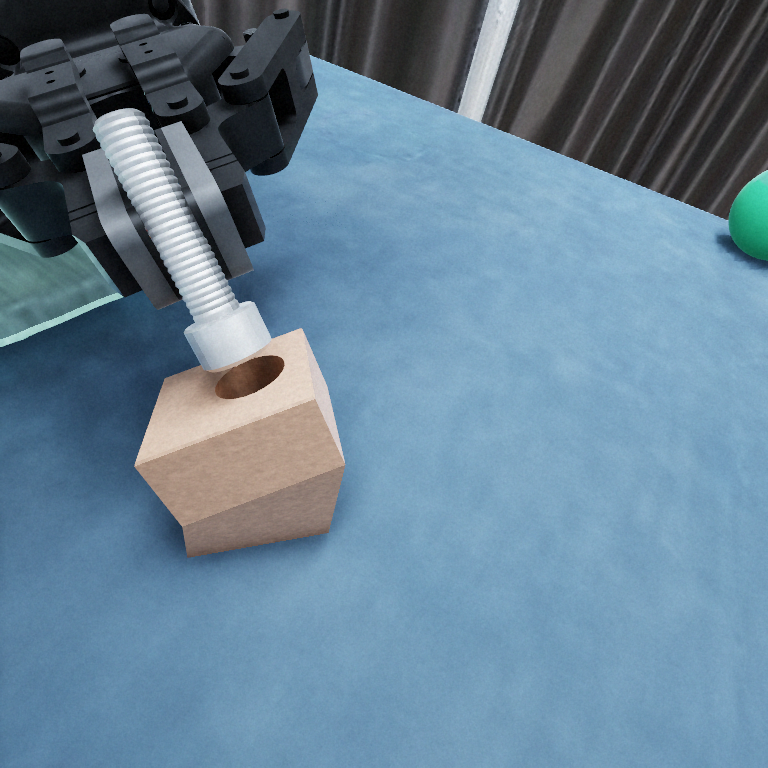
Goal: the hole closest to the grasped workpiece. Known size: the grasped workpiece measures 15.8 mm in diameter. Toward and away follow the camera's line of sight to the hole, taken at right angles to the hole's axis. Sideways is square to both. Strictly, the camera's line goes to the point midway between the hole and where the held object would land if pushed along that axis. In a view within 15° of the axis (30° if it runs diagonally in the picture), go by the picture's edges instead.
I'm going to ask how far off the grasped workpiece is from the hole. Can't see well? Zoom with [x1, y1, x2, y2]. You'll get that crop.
[0, 70, 390, 460]
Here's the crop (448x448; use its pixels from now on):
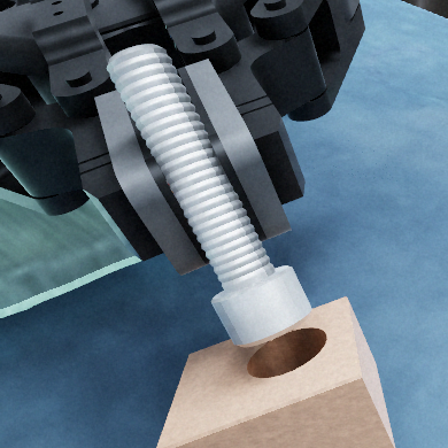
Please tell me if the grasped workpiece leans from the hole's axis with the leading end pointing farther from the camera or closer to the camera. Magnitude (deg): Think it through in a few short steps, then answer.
If it were straight, the grasped workpiece would be seen about 67° from end-on
It's seen about 79° from end-on
Its tail end leans 79 - 67 = 12° farther from the camera, so its leading end points closer to the camera
So: closer, 12°
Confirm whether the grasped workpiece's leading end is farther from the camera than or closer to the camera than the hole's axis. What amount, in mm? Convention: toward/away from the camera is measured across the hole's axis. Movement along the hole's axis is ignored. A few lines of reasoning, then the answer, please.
Leading end at (275, 329), hole at (287, 351)
Gap along the axis ≈ 6.1 mm
Pushed straight in, it lands at (289, 355)
Its miss has a component of 4.2 px closer to the camera
Scale that way ≈ 2.21 px/mm
Offset = 4.2 / 2.21 = 1.9 mm
So: closer, 1.9 mm
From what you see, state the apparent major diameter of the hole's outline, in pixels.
87 px
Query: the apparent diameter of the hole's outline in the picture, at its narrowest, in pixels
37 px
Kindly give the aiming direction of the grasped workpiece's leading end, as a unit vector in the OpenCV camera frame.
[0.35, 0.87, 0.36]
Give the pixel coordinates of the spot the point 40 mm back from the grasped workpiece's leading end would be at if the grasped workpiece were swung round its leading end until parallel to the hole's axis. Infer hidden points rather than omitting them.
(159, 113)
